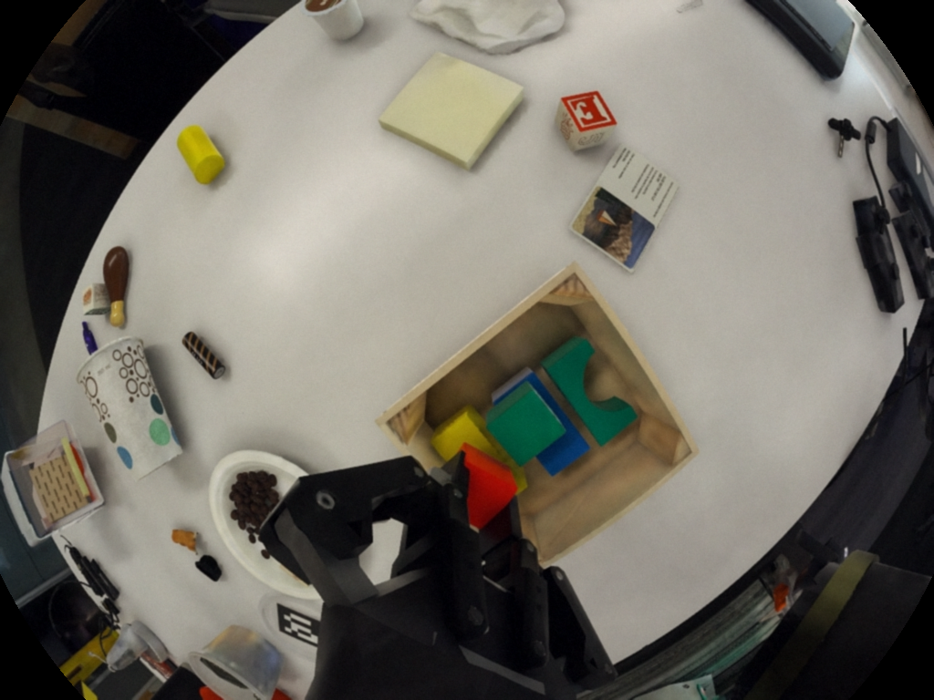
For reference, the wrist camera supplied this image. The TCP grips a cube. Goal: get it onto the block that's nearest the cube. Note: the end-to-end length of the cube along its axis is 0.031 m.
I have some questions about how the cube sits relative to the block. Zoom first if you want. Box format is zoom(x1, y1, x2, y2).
zoom(390, 390, 560, 560)
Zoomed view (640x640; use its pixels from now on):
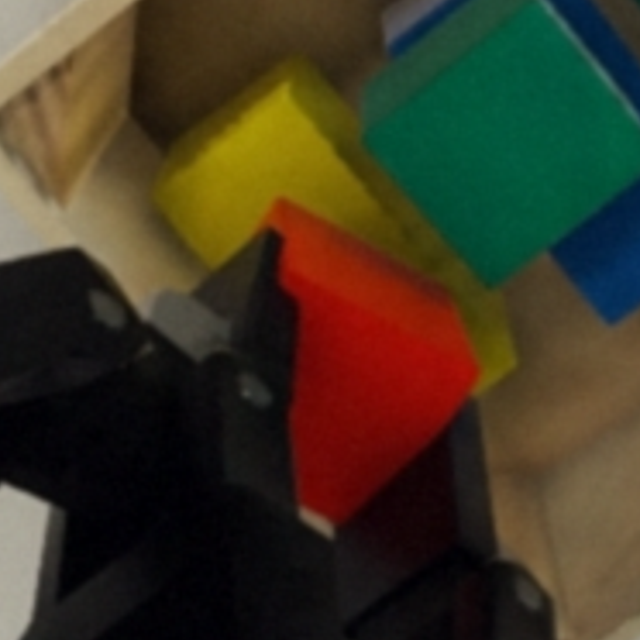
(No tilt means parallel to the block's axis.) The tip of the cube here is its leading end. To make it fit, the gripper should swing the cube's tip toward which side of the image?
Right
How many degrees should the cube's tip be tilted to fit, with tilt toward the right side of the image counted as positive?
6°
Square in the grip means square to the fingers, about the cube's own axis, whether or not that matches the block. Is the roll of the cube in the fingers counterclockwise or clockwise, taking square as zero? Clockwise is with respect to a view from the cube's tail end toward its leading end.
counterclockwise
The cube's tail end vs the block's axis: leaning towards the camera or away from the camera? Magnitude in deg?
1 degree towards
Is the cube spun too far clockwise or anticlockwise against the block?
anticlockwise
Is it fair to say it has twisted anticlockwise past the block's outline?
Yes
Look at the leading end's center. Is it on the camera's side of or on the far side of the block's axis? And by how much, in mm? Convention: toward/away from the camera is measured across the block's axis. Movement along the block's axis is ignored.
2.5 mm to the camera's side
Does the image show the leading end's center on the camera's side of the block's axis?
yes
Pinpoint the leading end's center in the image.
[313, 316]
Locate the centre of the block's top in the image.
[335, 286]
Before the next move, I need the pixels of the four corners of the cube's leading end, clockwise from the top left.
[278, 191], [448, 284], [346, 431], [178, 344]
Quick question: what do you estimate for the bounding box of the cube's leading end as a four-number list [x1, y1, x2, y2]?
[178, 191, 448, 431]
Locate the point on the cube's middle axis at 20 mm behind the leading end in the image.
[322, 374]
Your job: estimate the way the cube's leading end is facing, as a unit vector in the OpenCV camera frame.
[-0.05, -0.06, 1.00]
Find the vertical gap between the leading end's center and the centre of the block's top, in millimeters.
17.8
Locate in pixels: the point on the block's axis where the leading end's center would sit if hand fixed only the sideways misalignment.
[332, 333]
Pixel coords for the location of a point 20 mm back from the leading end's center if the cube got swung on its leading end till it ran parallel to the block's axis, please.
[307, 377]
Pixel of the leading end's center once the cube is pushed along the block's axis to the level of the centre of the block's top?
[318, 270]
